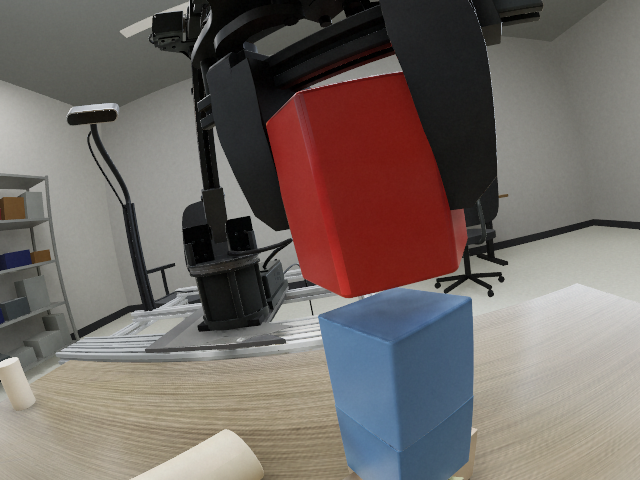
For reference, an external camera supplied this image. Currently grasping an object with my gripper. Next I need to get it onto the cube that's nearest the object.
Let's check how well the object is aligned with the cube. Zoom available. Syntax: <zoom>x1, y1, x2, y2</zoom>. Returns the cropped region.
<zoom>130, 10, 510, 390</zoom>
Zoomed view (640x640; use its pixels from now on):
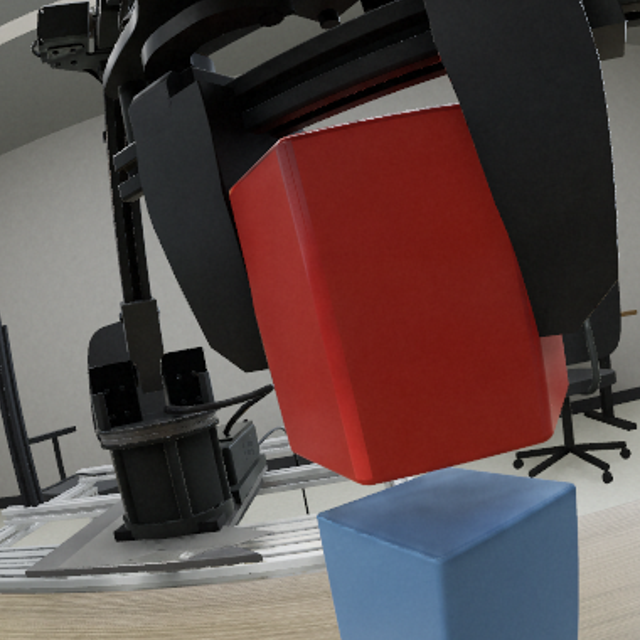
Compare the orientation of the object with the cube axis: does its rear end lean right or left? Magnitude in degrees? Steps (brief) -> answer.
Lower end at [433, 421]
30 mm back along its center line: [390, 224]
If it were straight, that would be at [397, 226]
The difference has a component of 6.7 px left
At about 6.76 px/mm, that's 6.7 / 6.76 = 1.0 mm
Its rear end leans asin(1.0 / 30) = 2° that way, so its lower end points right
So: 2° left
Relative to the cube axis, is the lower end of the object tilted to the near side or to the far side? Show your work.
Lower end at [433, 421]
30 mm back along its center line: [390, 224]
If it were straight, that would be at [397, 226]
The difference has a component of 4.6 px to the near side
At about 1.34 px/mm, that's 4.6 / 1.34 = 3.4 mm
Its rear end leans asin(3.4 / 30) = 7° that way, so its lower end points to the far side
So: Far side
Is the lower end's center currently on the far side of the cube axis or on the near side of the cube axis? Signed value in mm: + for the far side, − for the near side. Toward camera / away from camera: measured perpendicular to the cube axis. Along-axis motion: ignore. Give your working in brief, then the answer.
Lower end at [433, 421], cube at [442, 499]
Gap along the axis ≈ 11.9 mm
Pushed straight on, it lands at [444, 495]
Its miss has a component of 3.9 px to the far side
Scale that way ≈ 2.1 px/mm
Offset = 3.9 / 2.1 = 1.9 mm
So: 1.9
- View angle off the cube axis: 71°
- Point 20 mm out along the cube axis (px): [423, 370]
